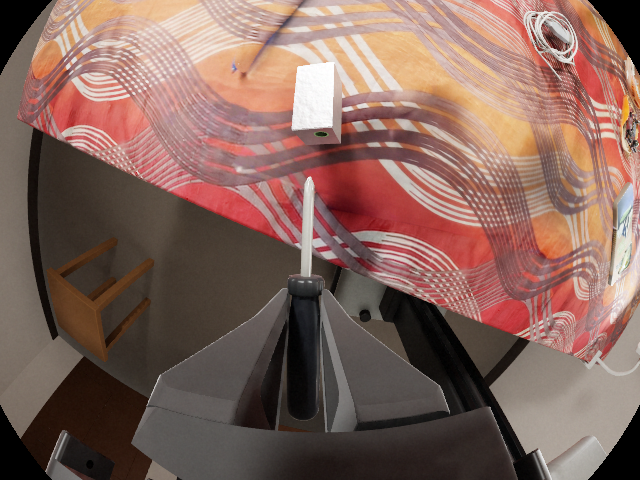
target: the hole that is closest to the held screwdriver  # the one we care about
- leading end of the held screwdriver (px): (309,176)
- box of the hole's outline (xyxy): [315, 132, 327, 136]
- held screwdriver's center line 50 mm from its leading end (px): (305,287)
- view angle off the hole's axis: 67 degrees
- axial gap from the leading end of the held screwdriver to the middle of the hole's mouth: 22.7 mm
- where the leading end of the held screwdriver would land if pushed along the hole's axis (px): (312,130)
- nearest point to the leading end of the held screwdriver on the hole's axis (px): (319,179)
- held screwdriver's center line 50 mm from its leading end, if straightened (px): (305,287)

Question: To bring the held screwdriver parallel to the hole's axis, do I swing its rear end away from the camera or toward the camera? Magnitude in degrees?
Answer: 0 degrees

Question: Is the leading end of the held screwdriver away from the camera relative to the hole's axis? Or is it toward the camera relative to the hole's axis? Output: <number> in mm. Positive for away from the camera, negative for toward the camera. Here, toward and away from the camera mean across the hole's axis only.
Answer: -3.7
